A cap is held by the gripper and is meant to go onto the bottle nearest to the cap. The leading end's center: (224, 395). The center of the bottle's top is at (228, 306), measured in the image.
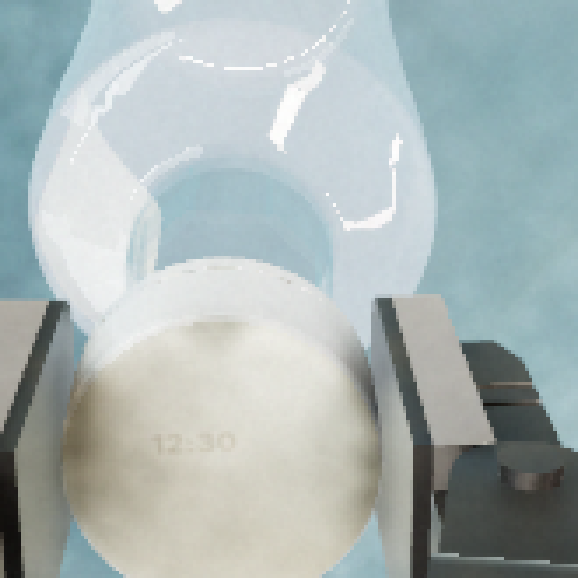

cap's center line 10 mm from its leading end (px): (222, 437)
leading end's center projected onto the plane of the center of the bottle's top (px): (229, 304)
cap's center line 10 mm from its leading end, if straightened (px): (221, 445)
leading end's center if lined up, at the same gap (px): (223, 398)
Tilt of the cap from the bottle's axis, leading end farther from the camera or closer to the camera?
farther
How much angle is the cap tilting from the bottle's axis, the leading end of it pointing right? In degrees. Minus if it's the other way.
0
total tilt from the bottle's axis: 6°
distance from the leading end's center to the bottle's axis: 0.4 mm
